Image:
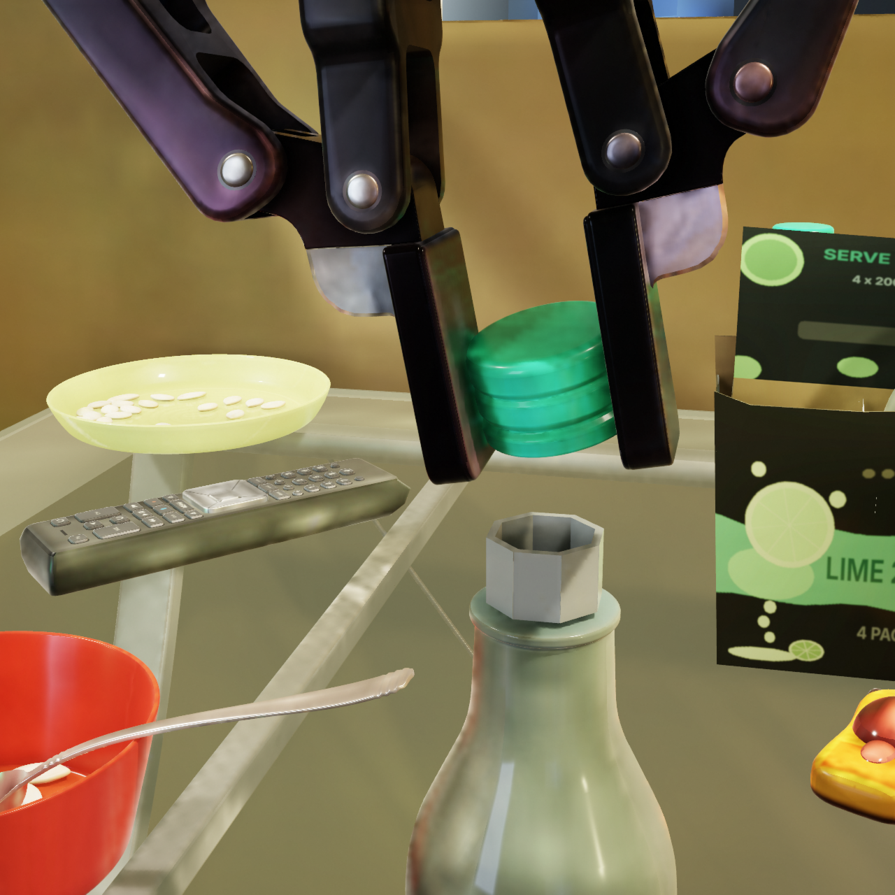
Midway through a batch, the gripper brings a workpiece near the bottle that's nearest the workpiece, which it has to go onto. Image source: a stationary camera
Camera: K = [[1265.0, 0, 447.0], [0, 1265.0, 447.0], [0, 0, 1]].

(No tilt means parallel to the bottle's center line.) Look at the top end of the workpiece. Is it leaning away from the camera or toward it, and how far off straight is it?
Toward the camera, 10 degrees
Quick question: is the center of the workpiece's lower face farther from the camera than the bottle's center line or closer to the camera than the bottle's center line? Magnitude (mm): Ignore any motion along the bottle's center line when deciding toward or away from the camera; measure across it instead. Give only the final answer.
4.8 mm closer
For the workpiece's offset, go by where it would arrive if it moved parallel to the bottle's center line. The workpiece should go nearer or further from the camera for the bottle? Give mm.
Further, 4.8 mm.
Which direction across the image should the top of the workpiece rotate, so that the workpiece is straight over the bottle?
Right
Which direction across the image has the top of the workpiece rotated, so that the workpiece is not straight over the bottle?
Left
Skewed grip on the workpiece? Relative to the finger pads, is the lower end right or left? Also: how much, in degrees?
1° right
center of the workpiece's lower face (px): (562, 419)
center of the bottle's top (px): (545, 532)
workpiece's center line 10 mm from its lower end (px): (549, 363)
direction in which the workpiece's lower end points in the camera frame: [0.25, 0.87, 0.42]
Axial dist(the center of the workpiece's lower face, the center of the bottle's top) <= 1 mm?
no
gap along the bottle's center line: 21.2 mm
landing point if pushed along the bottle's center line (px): (560, 543)
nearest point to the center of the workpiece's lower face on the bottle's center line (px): (547, 411)
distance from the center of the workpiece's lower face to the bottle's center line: 5.4 mm
